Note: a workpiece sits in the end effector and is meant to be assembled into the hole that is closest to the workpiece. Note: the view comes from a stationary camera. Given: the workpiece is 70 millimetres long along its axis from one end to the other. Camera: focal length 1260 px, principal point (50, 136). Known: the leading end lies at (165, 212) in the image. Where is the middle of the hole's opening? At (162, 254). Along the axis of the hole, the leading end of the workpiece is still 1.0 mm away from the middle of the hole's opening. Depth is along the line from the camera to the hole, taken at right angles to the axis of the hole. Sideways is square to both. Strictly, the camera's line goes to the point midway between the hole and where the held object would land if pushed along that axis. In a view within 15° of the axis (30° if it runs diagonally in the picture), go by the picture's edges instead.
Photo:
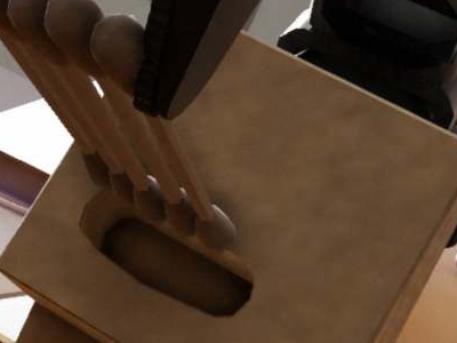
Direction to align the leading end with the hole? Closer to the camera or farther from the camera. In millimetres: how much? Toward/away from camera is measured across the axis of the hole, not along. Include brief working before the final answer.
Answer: Leading end at (165, 212), hole at (162, 254)
Gap along the axis ≈ 1.0 mm
Pushed straight in, it lands at (166, 214)
Its miss has a component of 33.0 px farther from the camera
Scale that way ≈ 7.44 px/mm
Offset = 33.0 / 7.44 = 4.4 mm
So: Closer, 4.4 mm

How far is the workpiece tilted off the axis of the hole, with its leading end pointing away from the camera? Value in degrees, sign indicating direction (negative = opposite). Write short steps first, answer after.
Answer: If it were straight, the workpiece would be seen about 17° from end-on
It's seen about 17° from end-on
Its back end leans 17 - 17 = 0°
So: 0

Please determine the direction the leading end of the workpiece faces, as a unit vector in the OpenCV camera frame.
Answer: [0.24, 0.31, 0.92]

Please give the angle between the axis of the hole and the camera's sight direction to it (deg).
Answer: 16°

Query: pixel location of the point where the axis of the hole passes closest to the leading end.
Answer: (161, 252)

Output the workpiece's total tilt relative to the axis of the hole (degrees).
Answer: 1°
